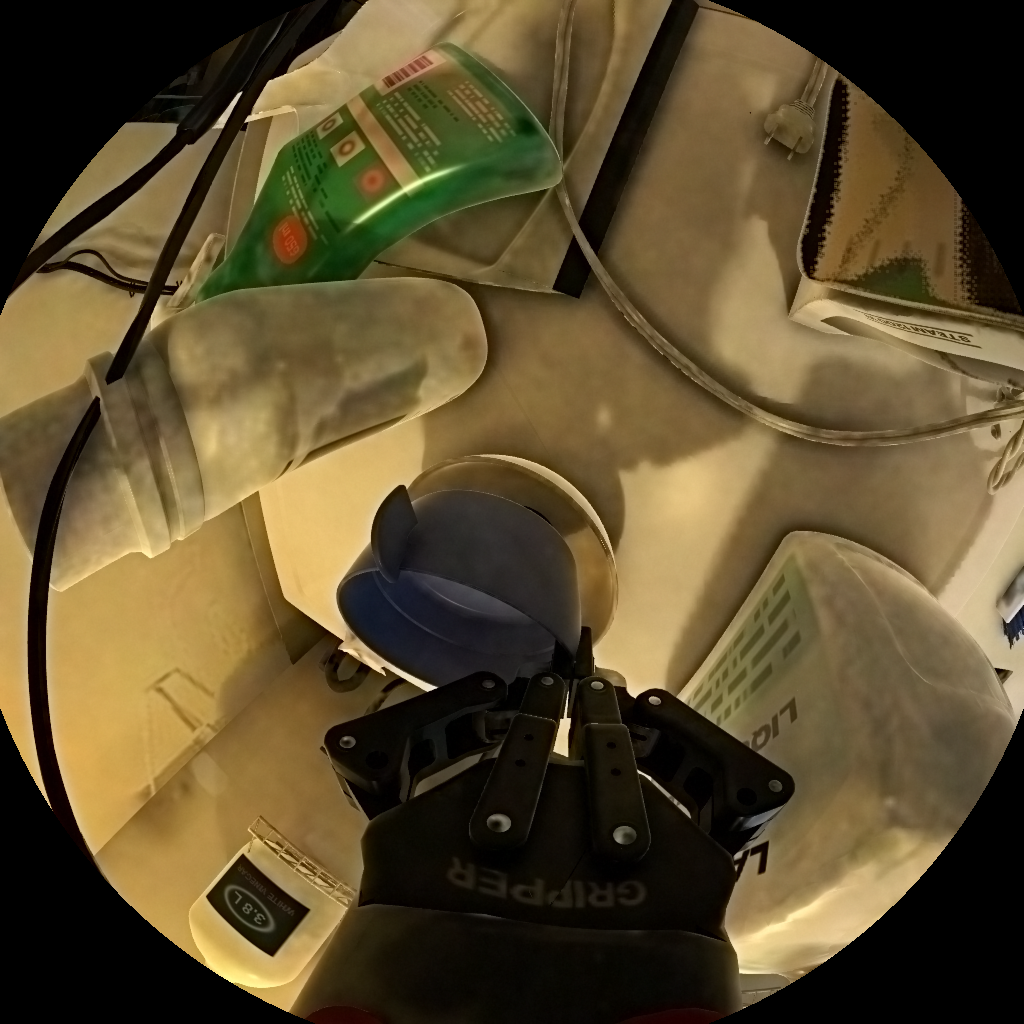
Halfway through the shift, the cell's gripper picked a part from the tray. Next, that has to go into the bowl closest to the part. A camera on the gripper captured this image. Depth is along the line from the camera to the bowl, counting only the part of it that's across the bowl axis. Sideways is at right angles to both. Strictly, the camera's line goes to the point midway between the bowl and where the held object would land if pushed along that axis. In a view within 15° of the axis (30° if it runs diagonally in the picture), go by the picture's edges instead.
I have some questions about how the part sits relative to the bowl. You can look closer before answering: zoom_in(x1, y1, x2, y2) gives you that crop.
zoom_in(280, 220, 820, 760)
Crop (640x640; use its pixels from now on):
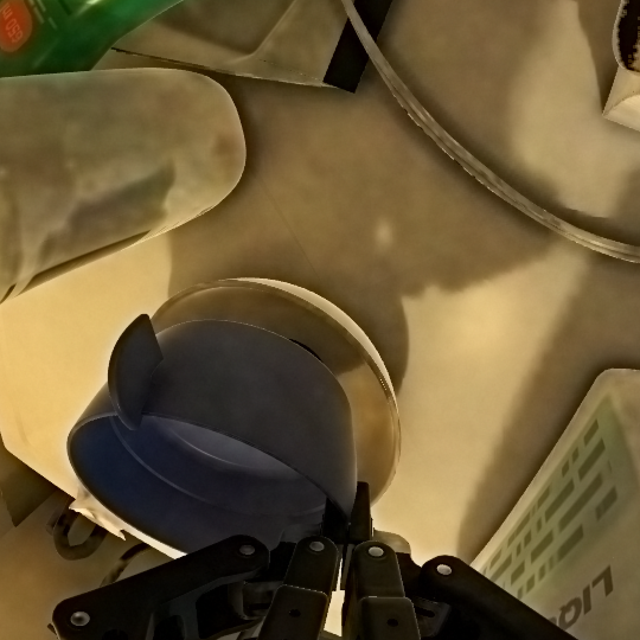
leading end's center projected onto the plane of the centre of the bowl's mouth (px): [255, 387]
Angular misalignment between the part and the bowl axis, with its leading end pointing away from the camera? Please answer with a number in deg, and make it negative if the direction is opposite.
-6.4
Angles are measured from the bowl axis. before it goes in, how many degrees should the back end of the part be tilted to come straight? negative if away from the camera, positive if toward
+6.4°
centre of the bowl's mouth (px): [254, 423]
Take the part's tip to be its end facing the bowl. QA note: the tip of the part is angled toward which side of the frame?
Left
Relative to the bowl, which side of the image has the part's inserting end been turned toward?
Left
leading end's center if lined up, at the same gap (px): [241, 442]
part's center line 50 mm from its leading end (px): [202, 506]
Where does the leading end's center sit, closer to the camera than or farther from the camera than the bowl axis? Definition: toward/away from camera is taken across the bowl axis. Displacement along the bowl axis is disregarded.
closer
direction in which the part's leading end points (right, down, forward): [0.23, -0.64, 0.73]
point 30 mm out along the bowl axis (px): [225, 463]
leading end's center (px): [240, 405]
